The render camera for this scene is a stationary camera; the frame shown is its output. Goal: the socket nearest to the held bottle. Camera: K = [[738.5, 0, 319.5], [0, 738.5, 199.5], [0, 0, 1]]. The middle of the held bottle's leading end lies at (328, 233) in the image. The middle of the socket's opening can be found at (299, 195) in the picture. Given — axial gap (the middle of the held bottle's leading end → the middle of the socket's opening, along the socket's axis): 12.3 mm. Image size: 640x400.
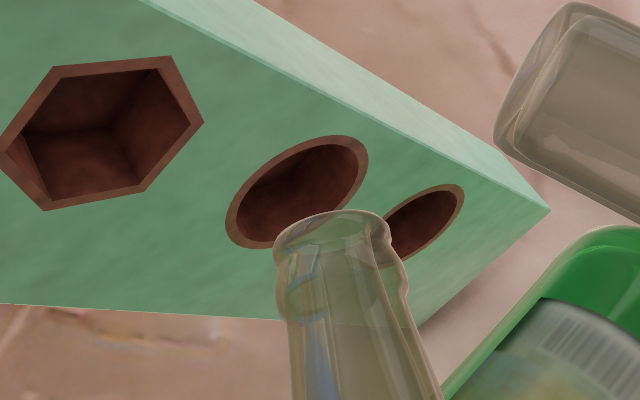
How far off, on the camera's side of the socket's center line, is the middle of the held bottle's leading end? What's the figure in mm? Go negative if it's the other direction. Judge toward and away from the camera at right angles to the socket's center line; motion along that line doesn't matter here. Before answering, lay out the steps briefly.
Leading end at (328, 233), socket at (299, 195)
Gap along the axis ≈ 12.3 mm
Pushed straight in, it lands at (302, 194)
Its miss has a component of 1.3 px away from the camera
Scale that way ≈ 2.16 px/mm
Offset = 1.3 / 2.16 = 0.6 mm
So: -0.6

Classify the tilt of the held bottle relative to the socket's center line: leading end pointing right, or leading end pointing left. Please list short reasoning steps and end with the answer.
Leading end at (328, 233)
30 mm back along its center line: (357, 362)
If it were straight, that would be at (401, 341)
The difference has a component of 48.8 px left
At about 4.81 px/mm, that's 48.8 / 4.81 = 10.1 mm
Its back end leans asin(10.1 / 30) = 20° that way, so its leading end points right
So: right

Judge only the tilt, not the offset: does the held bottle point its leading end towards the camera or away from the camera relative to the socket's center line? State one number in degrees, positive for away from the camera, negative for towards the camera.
-2

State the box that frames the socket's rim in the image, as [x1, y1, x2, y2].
[236, 144, 358, 241]

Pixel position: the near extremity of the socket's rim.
(277, 163)

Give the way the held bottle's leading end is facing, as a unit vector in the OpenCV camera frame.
[-0.19, -0.88, 0.43]

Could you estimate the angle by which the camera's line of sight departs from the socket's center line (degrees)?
59°

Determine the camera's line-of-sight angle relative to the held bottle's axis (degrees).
67°

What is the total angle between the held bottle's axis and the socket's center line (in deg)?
20°
